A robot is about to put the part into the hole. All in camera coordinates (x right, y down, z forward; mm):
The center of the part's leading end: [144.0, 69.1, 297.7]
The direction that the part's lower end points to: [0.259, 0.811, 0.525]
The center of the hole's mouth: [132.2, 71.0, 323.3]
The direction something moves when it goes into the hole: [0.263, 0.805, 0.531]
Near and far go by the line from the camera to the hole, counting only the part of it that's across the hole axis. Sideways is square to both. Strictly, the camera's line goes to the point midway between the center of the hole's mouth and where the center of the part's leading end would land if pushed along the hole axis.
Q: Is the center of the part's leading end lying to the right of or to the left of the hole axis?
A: right

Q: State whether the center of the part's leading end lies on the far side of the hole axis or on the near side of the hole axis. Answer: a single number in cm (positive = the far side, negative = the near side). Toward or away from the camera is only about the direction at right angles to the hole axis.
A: -1.45

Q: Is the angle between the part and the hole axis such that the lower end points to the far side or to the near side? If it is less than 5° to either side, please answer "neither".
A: neither

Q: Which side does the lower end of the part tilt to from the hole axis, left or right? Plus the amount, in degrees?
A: 0.1° left
